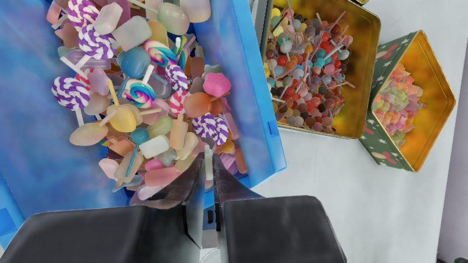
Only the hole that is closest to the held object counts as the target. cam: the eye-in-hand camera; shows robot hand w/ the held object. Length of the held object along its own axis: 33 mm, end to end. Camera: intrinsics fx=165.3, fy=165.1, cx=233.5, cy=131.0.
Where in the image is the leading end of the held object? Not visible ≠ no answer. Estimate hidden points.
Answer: (209, 177)
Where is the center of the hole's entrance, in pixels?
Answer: (210, 216)
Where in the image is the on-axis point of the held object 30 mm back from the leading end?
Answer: (208, 148)
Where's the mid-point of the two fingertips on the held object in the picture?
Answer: (208, 151)
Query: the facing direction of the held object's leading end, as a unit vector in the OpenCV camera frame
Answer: [-0.02, 0.92, 0.39]
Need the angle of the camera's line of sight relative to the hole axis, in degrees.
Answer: 32 deg
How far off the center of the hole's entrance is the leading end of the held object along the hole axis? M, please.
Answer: 0.0580 m
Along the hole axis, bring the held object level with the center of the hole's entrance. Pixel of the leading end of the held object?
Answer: (211, 215)
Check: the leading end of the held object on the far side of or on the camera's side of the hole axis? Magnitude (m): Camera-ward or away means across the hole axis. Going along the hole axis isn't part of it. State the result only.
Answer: Far side, 0.0010 m
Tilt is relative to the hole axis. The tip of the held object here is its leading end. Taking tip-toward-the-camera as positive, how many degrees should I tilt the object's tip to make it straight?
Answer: -8 degrees
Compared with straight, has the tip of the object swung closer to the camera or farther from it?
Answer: closer
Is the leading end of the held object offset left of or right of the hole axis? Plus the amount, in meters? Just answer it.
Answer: Right, 0.0016 m
